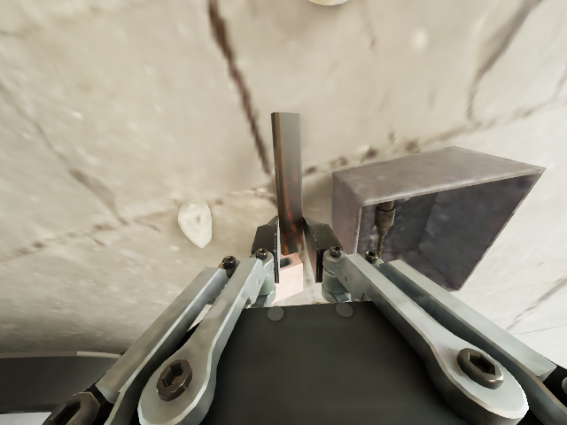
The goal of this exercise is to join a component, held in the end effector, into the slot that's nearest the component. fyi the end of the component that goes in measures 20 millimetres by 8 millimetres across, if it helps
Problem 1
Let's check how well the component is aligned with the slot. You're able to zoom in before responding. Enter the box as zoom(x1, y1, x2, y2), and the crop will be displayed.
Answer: zoom(210, 160, 360, 310)
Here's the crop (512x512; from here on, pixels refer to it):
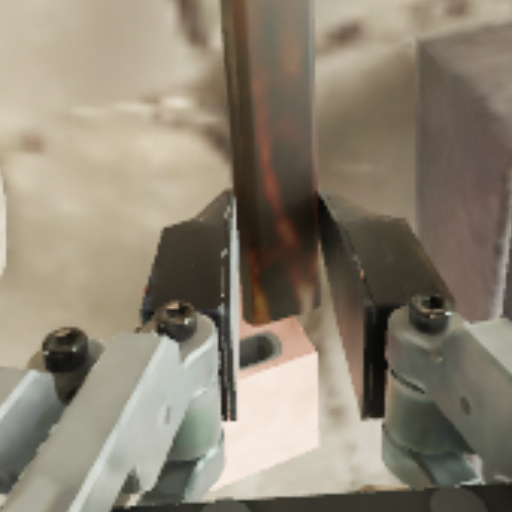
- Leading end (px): (281, 310)
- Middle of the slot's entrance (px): (237, 355)
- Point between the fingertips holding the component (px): (274, 198)
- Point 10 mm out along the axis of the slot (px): (234, 330)
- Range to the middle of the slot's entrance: 16.4 cm
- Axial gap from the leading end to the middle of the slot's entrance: 21.8 mm
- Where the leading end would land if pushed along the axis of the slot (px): (285, 368)
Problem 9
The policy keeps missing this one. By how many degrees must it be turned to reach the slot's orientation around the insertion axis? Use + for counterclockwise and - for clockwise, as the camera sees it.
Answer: -6°
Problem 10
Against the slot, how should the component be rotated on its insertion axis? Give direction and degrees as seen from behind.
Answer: Clockwise 6°
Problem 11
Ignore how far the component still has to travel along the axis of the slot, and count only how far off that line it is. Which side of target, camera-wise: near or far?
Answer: Near.
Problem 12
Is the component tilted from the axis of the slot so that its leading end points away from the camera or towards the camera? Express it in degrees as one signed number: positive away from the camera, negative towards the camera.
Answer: -15
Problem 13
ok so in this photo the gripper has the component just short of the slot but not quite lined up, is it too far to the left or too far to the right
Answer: too far to the right
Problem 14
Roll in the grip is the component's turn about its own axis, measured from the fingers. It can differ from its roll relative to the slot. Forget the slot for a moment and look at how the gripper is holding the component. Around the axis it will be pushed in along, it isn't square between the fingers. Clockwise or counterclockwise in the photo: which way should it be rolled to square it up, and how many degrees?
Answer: clockwise, 25 degrees
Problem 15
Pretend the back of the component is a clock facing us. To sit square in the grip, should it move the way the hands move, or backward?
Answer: It should move the way the hands move, 25°.
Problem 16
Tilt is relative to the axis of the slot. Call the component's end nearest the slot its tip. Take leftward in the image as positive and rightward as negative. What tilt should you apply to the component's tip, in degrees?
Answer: -2°
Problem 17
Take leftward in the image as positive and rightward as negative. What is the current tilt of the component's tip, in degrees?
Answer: 2°
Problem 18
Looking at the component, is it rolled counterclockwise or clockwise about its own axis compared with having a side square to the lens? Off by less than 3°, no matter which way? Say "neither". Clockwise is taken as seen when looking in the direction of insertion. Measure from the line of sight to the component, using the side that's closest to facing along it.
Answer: Counterclockwise
